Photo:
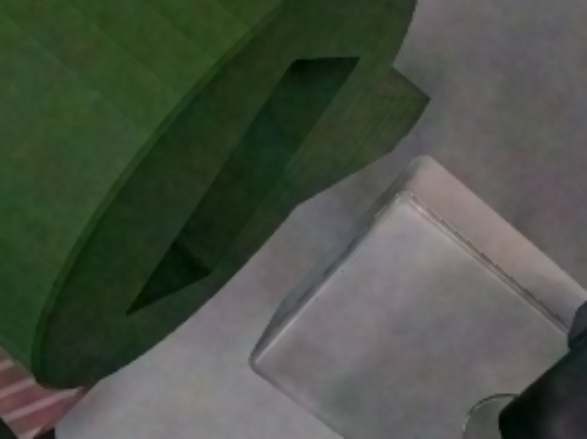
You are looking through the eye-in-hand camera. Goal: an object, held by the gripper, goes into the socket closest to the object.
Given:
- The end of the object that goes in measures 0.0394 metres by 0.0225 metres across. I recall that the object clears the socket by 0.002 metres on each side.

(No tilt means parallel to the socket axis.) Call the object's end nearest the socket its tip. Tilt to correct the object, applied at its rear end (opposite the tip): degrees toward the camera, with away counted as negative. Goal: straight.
13.3°

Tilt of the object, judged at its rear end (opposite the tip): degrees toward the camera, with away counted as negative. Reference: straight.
-13.3°

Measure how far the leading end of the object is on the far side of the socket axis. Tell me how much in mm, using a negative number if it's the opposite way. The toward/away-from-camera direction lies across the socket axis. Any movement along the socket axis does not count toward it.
16.3

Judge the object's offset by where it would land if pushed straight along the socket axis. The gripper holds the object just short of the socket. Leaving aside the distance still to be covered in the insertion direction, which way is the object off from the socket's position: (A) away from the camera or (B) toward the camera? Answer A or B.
A
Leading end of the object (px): (331, 252)
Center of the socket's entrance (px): (246, 182)
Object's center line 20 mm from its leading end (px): (427, 331)
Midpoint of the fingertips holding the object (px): (526, 410)
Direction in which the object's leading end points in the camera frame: [-0.76, -0.63, -0.19]
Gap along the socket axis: 13.4 mm
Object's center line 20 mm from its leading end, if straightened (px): (428, 334)
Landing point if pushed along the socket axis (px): (267, 198)
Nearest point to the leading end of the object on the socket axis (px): (318, 243)
